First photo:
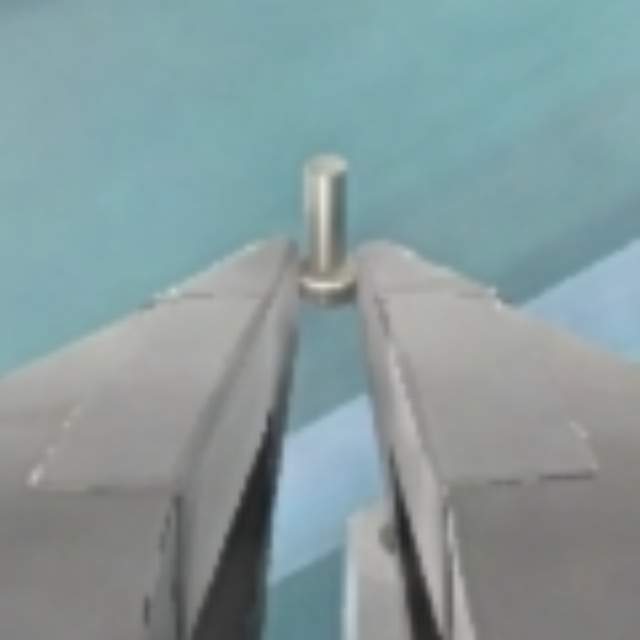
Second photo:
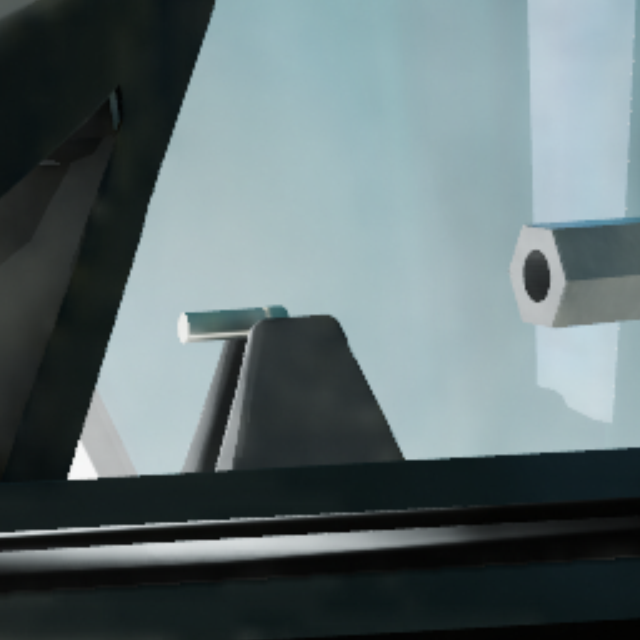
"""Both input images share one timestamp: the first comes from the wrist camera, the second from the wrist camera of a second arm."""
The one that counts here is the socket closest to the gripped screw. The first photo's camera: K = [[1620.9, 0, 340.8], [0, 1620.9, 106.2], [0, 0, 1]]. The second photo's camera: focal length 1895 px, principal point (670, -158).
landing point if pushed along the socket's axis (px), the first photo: (327, 549)
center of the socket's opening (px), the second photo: (536, 276)
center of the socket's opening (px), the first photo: (412, 537)
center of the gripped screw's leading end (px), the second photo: (283, 330)
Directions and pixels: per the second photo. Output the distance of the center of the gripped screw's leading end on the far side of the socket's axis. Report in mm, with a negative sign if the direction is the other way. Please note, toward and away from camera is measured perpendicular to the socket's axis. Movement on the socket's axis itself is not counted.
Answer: 9
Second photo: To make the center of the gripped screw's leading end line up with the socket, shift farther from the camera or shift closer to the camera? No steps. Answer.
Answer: closer
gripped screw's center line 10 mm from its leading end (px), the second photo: (213, 335)
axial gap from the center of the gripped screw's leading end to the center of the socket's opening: 36 mm
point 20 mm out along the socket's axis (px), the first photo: (418, 401)
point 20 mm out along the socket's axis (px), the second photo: (414, 286)
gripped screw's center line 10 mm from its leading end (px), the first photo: (326, 208)
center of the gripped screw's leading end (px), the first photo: (328, 291)
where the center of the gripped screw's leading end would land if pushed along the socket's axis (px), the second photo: (507, 308)
